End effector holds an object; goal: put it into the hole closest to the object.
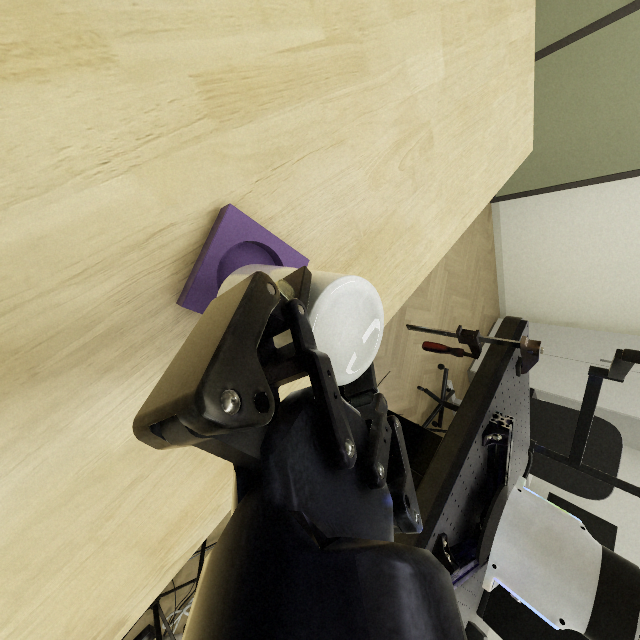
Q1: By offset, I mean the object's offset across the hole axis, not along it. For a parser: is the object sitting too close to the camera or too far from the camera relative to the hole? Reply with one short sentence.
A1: It is too close to the camera.
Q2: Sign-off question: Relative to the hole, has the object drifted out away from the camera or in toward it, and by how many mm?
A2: In toward the camera, 13 mm
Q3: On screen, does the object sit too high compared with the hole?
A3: No
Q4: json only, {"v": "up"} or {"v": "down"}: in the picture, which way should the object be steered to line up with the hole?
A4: {"v": "up"}
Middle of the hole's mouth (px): (254, 279)
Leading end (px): (258, 307)
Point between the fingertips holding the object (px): (330, 311)
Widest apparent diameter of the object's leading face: 85 px
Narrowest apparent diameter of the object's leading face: 78 px
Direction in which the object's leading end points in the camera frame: [-0.64, -0.16, 0.75]
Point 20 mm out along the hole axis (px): (262, 279)
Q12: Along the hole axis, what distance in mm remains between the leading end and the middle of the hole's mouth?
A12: Unclear at this size: roughly 29 to 60 mm. A closer look would settle it.
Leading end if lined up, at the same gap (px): (274, 280)
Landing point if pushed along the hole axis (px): (240, 302)
